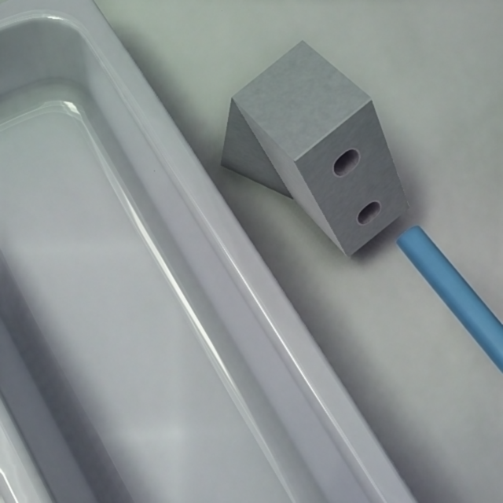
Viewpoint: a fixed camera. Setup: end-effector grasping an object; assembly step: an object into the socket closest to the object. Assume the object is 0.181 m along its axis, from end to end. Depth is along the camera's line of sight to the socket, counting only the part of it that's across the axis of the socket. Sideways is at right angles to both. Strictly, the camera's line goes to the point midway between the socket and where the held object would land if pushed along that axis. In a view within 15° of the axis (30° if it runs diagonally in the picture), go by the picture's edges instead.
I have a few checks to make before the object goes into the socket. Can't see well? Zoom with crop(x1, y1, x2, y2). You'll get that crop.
crop(250, 110, 500, 360)
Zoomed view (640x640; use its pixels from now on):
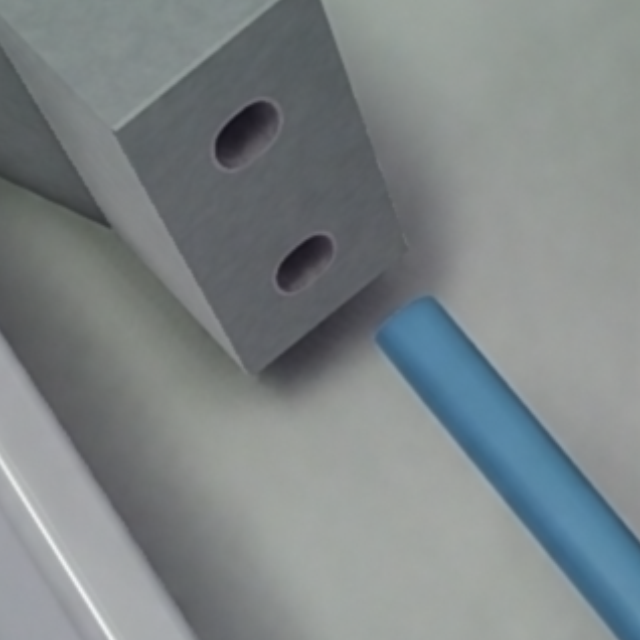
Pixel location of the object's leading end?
(404,319)
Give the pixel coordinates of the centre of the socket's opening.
(247,135)
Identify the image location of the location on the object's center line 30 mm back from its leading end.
(591,545)
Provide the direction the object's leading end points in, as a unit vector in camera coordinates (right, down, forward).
[-0.47, -0.71, 0.52]
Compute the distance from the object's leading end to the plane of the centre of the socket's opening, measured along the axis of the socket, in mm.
36 mm
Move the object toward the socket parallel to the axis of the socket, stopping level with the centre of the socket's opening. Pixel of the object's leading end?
(201,122)
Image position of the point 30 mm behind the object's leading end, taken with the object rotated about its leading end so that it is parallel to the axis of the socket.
(612,522)
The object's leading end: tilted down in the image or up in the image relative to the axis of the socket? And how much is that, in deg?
up, 6°
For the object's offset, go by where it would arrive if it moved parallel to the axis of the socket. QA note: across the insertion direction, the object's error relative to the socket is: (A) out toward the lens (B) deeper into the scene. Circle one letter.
A
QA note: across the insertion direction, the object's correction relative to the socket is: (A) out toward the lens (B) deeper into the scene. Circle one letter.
B
